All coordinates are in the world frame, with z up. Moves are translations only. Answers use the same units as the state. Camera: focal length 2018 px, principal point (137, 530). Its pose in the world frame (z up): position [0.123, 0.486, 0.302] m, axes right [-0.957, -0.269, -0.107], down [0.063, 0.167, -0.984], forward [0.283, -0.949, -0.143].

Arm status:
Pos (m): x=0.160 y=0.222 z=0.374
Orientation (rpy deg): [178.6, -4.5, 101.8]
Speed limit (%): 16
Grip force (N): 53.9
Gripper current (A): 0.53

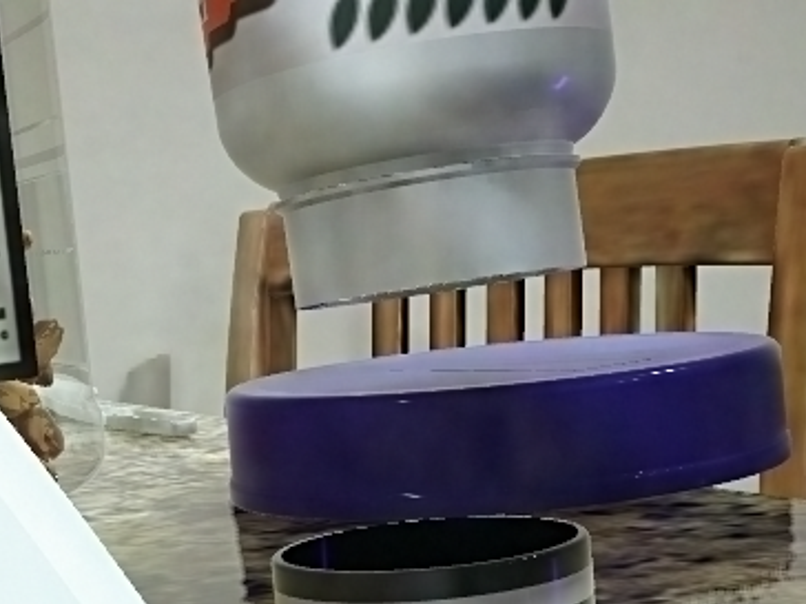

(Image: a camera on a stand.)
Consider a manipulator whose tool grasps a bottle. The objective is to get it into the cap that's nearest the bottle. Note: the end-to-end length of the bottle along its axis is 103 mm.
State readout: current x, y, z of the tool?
x=0.160 y=0.222 z=0.374
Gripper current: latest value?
0.53 A
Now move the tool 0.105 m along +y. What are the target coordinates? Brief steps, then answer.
Now at x=0.160 y=0.222 z=0.374
Move by x=0.000 y=0.105 z=0.000
x: 0.160 + 0.000 = 0.160
y: 0.222 + 0.105 = 0.327
z: 0.374 + 0.000 = 0.374
Answer: x=0.160 y=0.327 z=0.374
